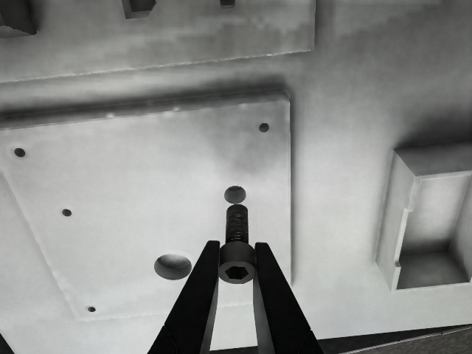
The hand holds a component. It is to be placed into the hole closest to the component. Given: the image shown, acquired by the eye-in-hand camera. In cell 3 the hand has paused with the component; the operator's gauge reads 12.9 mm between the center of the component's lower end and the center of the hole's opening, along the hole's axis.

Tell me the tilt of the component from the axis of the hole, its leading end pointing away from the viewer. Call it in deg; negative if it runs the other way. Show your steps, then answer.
If it were straight, the component would be seen about 39° from end-on
It's seen about 45° from end-on
Its tail end leans 45 - 39 = 6° away from the viewer, so its leading end points toward the viewer
=> -6
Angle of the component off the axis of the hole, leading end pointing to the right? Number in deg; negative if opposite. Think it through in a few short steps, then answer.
Leading end at (237, 210)
20 mm back along its center line: (236, 252)
If it were straight, that would be at (240, 247)
The difference has a component of 4.3 px to the left
At about 2.96 px/mm, that's 4.3 / 2.96 = 1.5 mm
Its tail end leans asin(1.5 / 20) = 4° that way, so its leading end points to the right
=> 4
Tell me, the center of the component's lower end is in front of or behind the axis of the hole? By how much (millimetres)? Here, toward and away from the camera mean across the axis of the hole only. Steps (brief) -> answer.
Leading end at (237, 210), hole at (235, 195)
Gap along the axis ≈ 12.9 mm
Pushed straight in, it lands at (235, 191)
Its miss has a component of 3.9 px toward the viewer
Scale that way ≈ 1.98 px/mm
Offset = 3.9 / 1.98 = 2.0 mm
=> In front, 2.0 mm
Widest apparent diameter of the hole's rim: 22 px
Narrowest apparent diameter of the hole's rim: 17 px
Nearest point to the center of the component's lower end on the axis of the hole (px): (237, 214)
